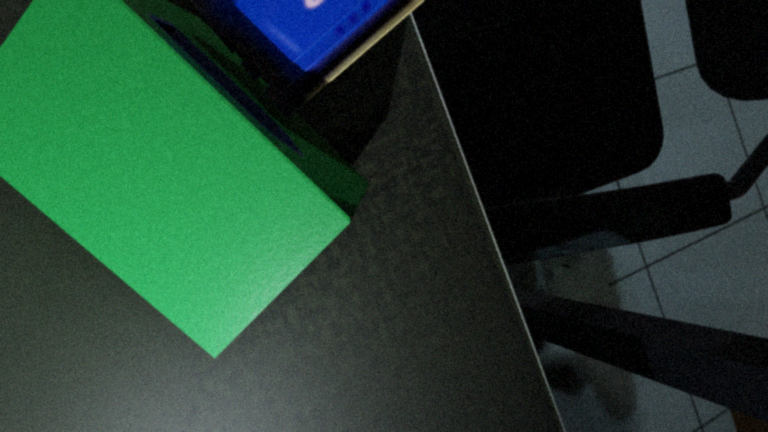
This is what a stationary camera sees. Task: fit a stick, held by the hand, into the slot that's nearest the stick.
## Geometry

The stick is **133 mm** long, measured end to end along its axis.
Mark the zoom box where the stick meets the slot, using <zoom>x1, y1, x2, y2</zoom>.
<zoom>30, 0, 330, 300</zoom>
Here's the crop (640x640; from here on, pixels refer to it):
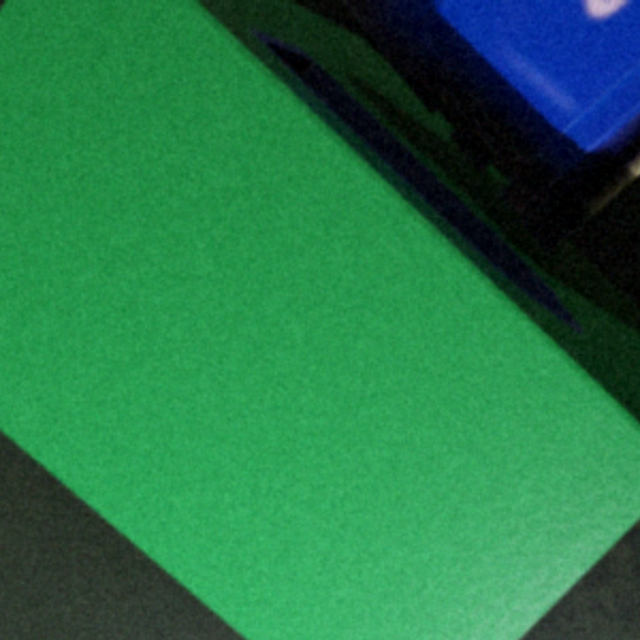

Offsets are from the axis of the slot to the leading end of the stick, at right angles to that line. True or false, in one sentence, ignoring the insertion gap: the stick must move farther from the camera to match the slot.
False, it must not move farther from the camera.

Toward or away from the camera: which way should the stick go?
Toward the camera

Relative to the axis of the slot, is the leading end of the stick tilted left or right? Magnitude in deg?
7° left

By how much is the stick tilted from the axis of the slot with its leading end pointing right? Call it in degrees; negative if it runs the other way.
-7

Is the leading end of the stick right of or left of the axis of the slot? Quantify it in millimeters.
2.5 mm left

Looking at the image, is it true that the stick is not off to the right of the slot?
Yes
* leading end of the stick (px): (446, 131)
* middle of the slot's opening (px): (432, 189)
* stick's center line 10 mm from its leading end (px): (516, 68)
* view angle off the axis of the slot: 78°
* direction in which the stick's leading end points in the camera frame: [-0.78, 0.61, 0.15]
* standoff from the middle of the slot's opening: 3.7 mm
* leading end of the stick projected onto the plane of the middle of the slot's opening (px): (424, 158)
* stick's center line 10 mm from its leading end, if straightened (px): (507, 59)
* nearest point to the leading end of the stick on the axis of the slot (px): (457, 161)
